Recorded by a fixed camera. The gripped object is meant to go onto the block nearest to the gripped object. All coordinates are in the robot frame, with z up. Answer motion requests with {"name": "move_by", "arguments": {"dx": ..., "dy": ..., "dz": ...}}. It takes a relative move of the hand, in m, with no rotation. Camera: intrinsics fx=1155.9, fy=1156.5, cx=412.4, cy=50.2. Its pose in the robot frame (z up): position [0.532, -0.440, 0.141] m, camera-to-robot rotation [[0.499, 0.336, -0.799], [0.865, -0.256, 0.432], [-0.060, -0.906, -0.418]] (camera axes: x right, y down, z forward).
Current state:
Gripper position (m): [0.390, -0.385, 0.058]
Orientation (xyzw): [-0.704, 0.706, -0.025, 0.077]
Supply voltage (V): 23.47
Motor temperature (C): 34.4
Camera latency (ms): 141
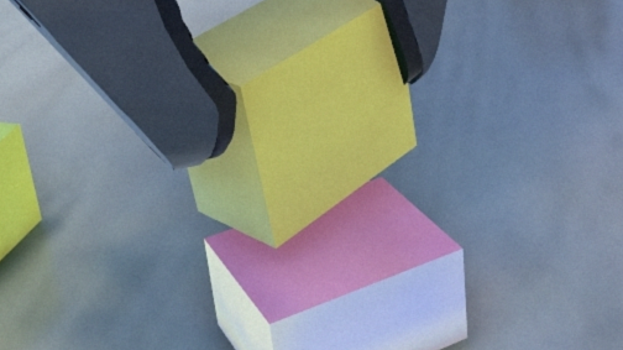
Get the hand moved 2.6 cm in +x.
{"name": "move_by", "arguments": {"dx": 0.026, "dy": 0.000, "dz": 0.000}}
